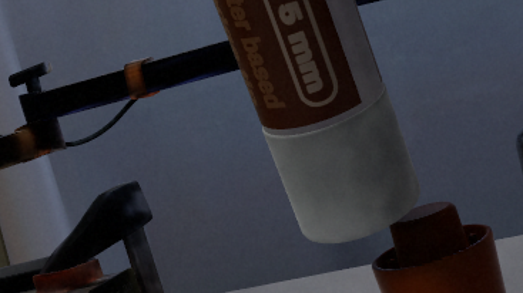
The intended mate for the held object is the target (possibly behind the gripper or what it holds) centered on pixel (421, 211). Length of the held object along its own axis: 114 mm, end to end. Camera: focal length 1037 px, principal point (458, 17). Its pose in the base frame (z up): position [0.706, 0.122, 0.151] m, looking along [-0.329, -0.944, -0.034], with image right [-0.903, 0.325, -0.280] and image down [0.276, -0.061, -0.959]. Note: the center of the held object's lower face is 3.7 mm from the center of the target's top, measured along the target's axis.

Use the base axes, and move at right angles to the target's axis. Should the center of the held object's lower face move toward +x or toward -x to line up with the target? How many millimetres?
-x, 8.6 mm
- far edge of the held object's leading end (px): (355, 184)
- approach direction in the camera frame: [0.28, 0.96, 0.03]
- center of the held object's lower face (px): (361, 209)
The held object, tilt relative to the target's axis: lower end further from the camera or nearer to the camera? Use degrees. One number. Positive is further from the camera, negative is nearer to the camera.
14.8
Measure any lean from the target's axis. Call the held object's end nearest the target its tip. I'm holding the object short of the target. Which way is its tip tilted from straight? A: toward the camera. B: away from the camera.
B
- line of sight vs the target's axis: 78.4°
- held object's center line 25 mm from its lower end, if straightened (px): (310, 38)
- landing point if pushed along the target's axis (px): (369, 234)
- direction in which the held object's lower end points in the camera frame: [0.29, 0.91, 0.29]
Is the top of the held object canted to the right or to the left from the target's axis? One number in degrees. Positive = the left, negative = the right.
2.8
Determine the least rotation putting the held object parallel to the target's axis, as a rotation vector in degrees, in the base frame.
[14, -6, 0]
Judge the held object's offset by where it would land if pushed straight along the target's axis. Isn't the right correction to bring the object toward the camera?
No
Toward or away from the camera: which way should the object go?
Away from the camera
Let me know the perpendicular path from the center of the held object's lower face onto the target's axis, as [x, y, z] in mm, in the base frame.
[-8.6, -2.1, 0.0]
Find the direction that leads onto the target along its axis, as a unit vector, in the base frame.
[0.00, 0.00, -1.00]
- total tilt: 15.0°
